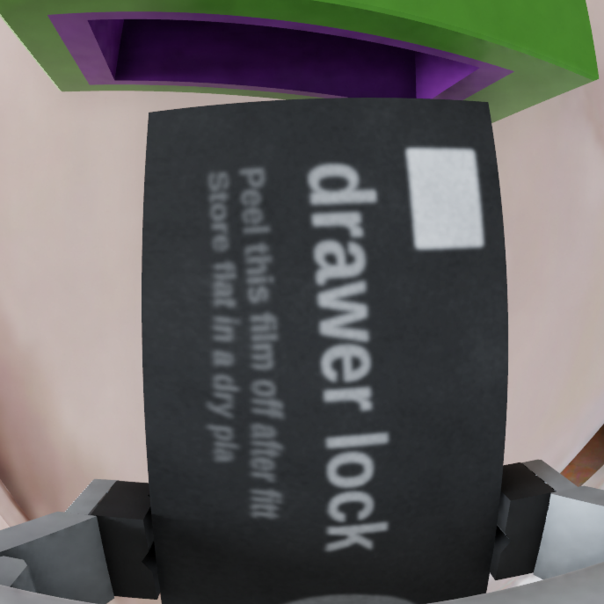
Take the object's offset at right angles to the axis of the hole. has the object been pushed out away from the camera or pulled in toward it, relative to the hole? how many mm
pushed out away from the camera, 3.9 mm
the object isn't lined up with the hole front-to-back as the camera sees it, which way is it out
back, away from the camera
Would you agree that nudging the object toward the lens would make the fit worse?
No
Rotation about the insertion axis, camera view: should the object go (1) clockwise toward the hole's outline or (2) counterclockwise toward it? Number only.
1
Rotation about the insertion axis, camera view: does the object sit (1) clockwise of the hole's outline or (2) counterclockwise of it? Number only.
2
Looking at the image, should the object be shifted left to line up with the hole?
Yes
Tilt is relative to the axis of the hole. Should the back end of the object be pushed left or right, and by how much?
Left, 5°
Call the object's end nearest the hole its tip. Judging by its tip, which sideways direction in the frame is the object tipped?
Left
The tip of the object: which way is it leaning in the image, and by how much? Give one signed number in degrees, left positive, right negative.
5°
